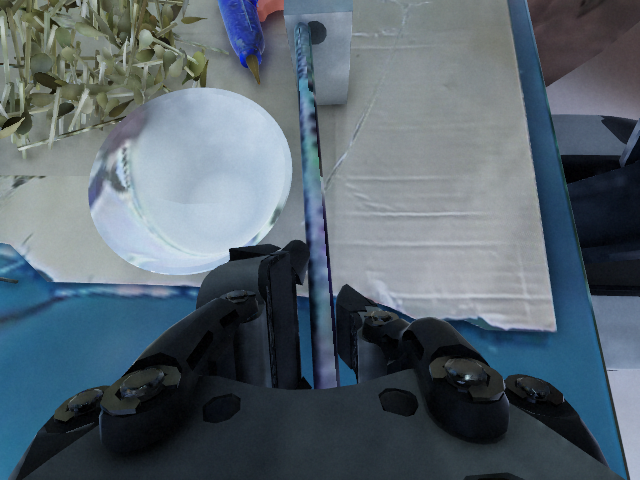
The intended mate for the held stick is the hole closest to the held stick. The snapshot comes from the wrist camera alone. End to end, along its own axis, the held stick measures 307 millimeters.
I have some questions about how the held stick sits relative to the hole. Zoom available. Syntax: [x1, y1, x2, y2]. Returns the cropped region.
[250, 0, 350, 100]
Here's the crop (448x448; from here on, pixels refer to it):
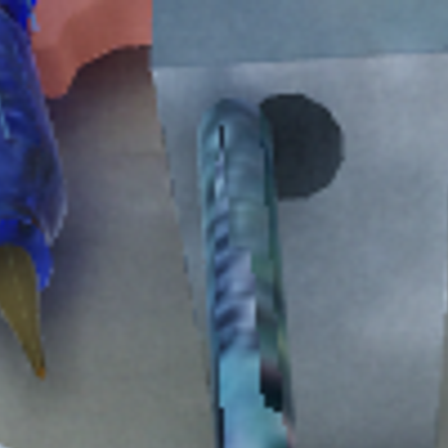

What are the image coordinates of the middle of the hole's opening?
(289, 149)

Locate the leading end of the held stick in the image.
(234, 137)

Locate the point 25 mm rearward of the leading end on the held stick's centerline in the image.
(244, 278)

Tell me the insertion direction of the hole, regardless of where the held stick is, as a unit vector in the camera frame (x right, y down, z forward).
[0.00, -0.97, 0.24]

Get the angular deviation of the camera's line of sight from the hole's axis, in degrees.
38.4

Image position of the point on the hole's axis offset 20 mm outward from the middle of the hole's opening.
(289, 265)

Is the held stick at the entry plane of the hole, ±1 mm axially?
yes

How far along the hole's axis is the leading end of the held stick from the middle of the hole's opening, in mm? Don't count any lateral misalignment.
0.7 mm

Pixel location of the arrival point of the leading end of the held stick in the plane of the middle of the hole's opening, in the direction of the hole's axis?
(234, 133)

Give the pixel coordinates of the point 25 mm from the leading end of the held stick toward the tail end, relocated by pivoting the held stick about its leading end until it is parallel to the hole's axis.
(232, 285)

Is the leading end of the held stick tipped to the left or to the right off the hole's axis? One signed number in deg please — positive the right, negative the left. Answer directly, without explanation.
-3.6

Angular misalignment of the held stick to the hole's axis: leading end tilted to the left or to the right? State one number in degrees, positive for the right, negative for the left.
-3.6

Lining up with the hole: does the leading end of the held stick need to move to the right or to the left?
right

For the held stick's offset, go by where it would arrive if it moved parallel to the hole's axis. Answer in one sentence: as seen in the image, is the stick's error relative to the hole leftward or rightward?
Its error is leftward.

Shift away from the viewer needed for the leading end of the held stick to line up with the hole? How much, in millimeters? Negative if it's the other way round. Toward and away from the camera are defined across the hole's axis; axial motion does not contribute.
1.9

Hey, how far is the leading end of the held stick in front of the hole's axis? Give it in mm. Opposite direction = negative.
1.9
